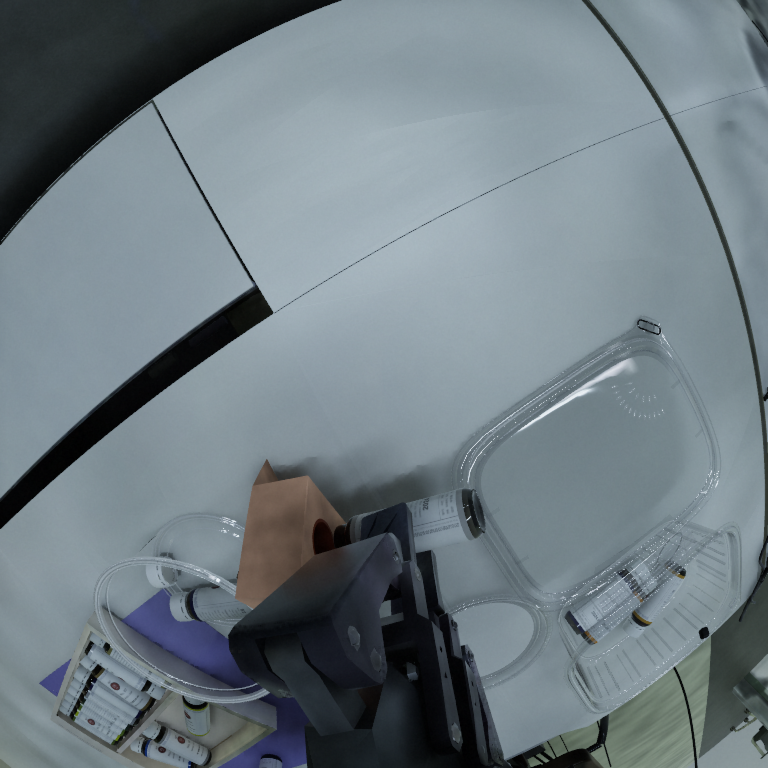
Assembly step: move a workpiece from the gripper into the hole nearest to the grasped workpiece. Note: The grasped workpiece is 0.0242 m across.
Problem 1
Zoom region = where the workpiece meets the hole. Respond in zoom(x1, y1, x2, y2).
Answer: zoom(230, 370, 520, 660)
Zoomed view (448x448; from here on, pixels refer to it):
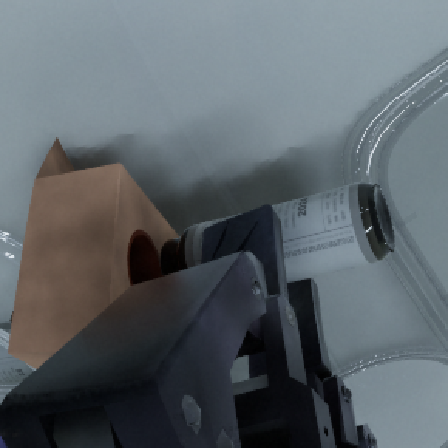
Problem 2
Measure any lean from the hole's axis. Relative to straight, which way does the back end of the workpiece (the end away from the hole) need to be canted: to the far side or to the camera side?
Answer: Far side
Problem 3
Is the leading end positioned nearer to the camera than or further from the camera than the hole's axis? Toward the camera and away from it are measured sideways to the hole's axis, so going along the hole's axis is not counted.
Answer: further
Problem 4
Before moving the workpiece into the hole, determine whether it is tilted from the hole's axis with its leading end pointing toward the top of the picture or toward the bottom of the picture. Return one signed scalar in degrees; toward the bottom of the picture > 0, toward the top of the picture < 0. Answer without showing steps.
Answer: 1.8
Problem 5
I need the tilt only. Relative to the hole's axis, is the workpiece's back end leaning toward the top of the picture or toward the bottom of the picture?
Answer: up
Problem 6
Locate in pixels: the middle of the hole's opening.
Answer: [146, 273]
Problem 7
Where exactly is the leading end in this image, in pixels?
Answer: [175, 266]
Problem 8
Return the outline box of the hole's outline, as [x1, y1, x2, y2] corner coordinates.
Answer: [129, 234, 162, 312]
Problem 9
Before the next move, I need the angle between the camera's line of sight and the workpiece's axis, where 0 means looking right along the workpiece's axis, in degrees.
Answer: 59.7
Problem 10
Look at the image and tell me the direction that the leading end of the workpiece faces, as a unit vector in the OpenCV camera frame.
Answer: [-0.89, 0.34, 0.31]
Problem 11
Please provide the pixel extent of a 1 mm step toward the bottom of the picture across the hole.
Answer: 3.2
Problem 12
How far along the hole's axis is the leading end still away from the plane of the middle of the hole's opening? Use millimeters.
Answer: 5.0 mm
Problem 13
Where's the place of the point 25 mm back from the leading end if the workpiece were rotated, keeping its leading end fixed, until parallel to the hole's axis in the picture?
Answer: [249, 253]
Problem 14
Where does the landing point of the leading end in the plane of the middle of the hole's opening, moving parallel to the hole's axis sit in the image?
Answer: [161, 268]
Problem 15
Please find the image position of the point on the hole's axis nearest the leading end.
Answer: [161, 271]
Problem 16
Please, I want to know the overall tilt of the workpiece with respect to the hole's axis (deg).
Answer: 11.0
